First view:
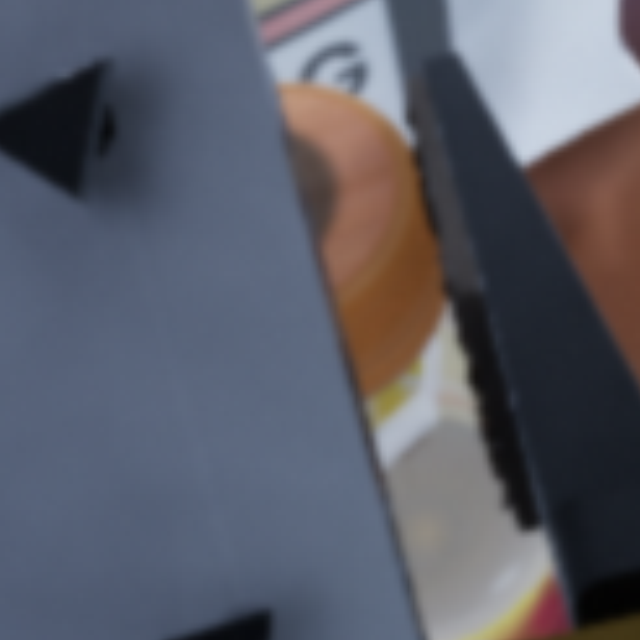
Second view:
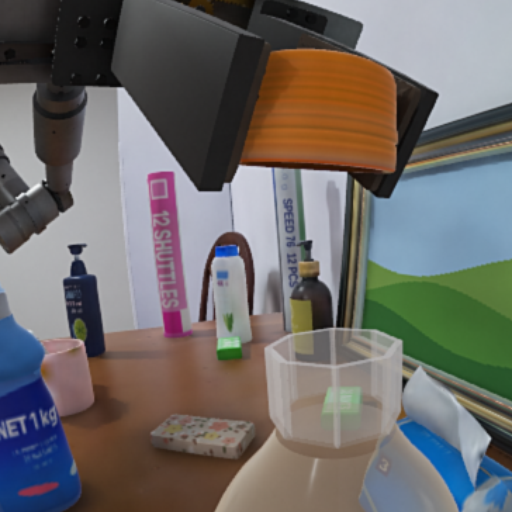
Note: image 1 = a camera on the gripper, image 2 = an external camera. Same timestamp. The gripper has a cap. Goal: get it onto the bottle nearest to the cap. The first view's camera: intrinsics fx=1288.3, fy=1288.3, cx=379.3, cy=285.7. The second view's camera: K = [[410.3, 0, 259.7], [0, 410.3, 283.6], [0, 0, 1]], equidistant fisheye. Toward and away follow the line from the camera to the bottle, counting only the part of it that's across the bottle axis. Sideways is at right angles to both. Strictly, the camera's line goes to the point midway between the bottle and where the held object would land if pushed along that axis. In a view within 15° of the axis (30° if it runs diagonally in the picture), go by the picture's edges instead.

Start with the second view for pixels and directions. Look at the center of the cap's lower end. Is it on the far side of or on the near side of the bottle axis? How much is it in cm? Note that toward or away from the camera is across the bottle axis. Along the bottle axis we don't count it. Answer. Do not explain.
far side, 0.20 cm

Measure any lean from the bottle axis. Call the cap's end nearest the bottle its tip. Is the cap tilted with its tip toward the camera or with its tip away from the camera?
It's tilted 5.7° with its tip away from the camera.

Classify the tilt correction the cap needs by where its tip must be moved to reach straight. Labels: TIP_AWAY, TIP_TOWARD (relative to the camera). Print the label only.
TIP_TOWARD

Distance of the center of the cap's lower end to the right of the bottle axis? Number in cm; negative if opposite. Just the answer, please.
-0.22

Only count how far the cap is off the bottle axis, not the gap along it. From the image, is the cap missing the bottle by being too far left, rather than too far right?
Yes

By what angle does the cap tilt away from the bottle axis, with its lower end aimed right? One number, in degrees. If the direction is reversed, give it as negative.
-7.6
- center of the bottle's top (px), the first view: (342, 355)
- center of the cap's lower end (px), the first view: (309, 288)
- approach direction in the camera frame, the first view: [0.11, 0.35, 0.93]
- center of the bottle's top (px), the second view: (333, 344)
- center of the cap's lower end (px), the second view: (310, 166)
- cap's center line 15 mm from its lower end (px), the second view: (313, 90)
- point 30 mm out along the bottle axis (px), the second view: (324, 185)
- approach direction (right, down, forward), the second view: [0.08, 0.99, 0.13]
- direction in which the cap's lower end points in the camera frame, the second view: [-0.04, 0.97, 0.25]
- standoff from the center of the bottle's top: 3.38 cm
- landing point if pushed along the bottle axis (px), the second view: (322, 342)
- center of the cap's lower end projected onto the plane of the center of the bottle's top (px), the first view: (350, 374)

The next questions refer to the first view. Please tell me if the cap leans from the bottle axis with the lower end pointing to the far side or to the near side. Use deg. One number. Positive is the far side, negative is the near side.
-9.5

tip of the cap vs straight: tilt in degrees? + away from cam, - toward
-9.5°
